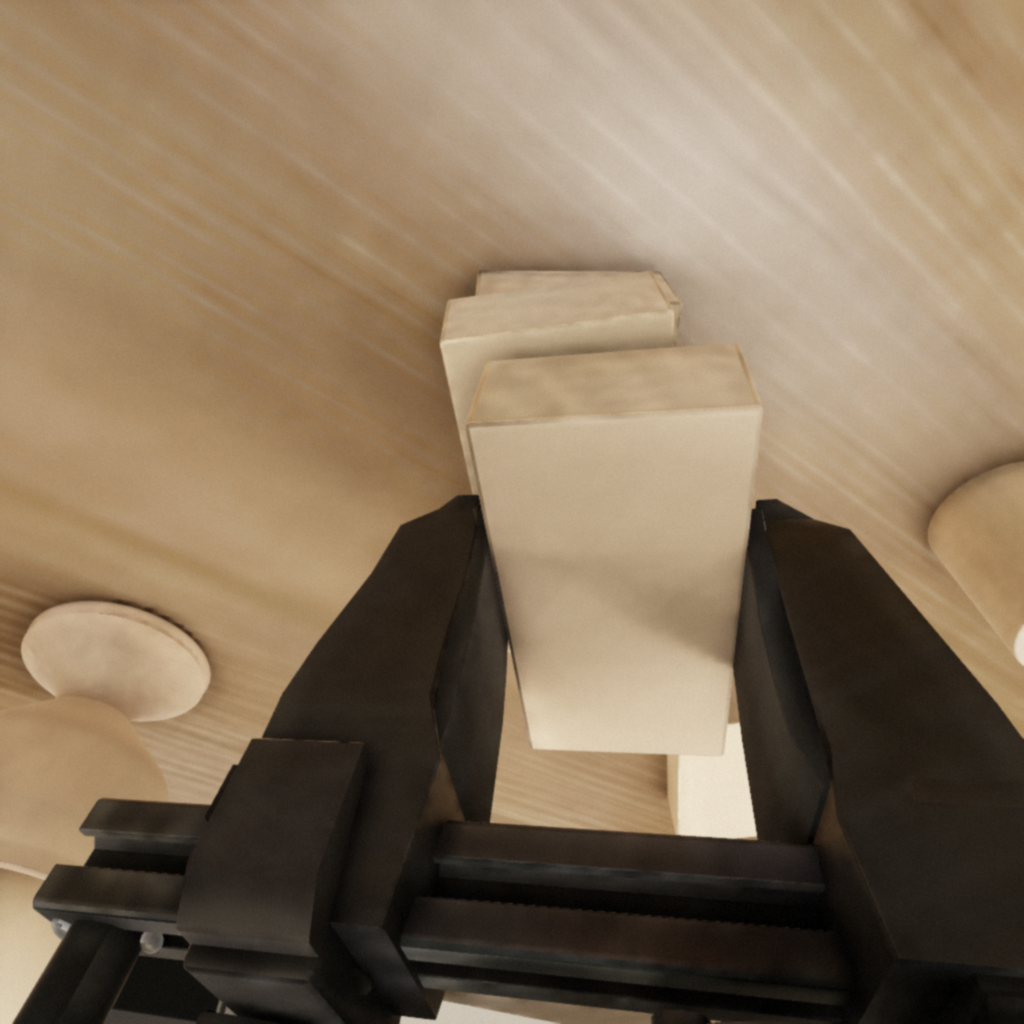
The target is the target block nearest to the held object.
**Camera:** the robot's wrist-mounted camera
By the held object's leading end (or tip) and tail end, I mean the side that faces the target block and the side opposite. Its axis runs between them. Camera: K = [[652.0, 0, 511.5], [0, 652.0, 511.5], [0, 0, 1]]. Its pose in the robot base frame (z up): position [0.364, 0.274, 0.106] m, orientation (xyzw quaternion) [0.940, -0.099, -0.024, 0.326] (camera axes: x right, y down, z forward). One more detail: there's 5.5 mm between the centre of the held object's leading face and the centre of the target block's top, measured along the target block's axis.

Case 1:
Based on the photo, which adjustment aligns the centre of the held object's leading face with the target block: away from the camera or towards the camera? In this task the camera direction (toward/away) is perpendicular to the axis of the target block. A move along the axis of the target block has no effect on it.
Towards
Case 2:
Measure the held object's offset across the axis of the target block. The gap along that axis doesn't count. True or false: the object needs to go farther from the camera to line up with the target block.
False
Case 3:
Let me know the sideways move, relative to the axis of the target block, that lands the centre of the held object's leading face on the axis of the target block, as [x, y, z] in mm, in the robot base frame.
[-5.4, 2.1, 0.0]
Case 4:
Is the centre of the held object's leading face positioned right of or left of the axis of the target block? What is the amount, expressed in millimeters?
Right, 5.4 mm
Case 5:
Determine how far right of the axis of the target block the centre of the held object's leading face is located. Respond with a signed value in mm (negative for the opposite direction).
+5.4
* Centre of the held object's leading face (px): x=617, y=544
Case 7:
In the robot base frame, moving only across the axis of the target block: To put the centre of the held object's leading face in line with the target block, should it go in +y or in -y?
+y
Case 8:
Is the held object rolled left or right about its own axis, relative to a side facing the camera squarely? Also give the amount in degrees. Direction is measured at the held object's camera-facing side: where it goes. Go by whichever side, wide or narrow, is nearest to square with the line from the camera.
Left, 2°
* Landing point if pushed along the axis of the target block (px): x=612, y=520
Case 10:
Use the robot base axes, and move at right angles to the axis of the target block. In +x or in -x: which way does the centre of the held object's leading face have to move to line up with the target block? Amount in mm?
-x, 5.4 mm
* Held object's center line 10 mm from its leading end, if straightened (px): x=628, y=593
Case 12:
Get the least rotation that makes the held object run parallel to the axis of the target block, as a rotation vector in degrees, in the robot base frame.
[2, 8, 0]
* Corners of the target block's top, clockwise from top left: x=435, y=340, x=677, y=306, x=671, y=638, x=506, y=655
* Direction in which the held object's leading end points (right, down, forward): [0.12, -0.61, 0.78]
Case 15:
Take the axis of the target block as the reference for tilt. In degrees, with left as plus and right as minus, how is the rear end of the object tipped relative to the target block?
+8°
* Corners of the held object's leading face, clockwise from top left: x=484, y=360, x=740, y=341, x=713, y=677, x=538, y=675
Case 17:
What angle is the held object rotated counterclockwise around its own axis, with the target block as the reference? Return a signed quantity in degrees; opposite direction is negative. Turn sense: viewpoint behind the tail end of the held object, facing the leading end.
0
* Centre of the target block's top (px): x=574, y=515
